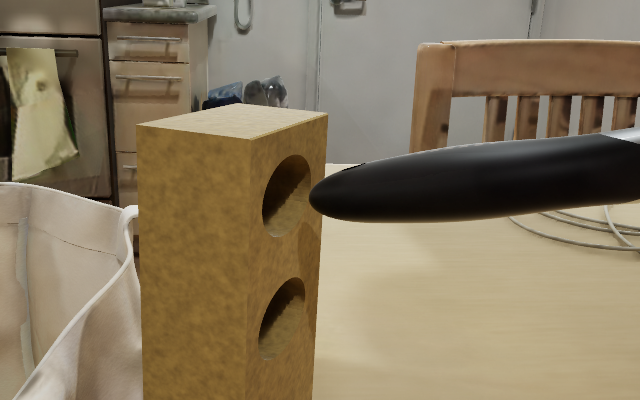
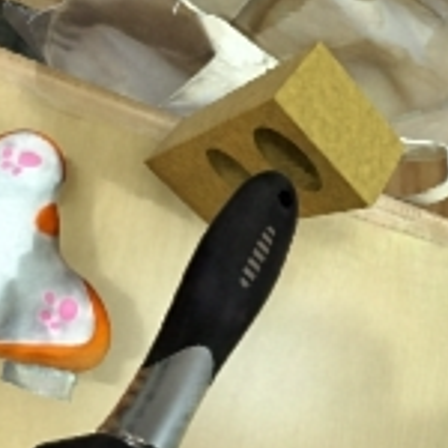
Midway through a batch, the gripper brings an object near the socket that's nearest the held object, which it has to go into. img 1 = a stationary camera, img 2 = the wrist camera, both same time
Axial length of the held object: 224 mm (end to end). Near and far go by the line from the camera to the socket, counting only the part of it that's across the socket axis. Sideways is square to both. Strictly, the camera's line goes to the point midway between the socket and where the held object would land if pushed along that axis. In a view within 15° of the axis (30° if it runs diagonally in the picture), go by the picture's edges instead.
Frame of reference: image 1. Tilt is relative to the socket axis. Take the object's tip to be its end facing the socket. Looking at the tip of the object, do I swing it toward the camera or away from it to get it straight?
Toward
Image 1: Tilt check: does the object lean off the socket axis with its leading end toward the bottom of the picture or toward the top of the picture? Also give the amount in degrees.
14° down
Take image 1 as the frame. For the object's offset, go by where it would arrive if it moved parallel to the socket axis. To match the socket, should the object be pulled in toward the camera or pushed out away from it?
Pulled in
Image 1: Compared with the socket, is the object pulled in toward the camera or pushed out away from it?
Pushed out
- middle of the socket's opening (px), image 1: [288, 195]
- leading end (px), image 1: [310, 198]
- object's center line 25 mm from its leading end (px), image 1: [395, 189]
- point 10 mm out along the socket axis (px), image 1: [321, 200]
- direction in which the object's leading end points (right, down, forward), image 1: [-0.92, 0.09, 0.38]
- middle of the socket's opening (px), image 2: [287, 160]
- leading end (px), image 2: [284, 178]
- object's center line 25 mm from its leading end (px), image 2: [259, 226]
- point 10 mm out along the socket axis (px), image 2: [273, 179]
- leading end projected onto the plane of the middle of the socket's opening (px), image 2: [292, 167]
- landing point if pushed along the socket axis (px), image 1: [293, 195]
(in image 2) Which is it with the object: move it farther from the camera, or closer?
Move it closer to the camera, 2.1 mm.
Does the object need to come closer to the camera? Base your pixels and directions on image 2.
Yes.
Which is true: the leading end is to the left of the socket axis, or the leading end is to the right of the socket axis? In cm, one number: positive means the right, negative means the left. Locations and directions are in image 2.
0.30
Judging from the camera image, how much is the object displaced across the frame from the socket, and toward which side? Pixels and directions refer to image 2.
3.0 mm toward the right
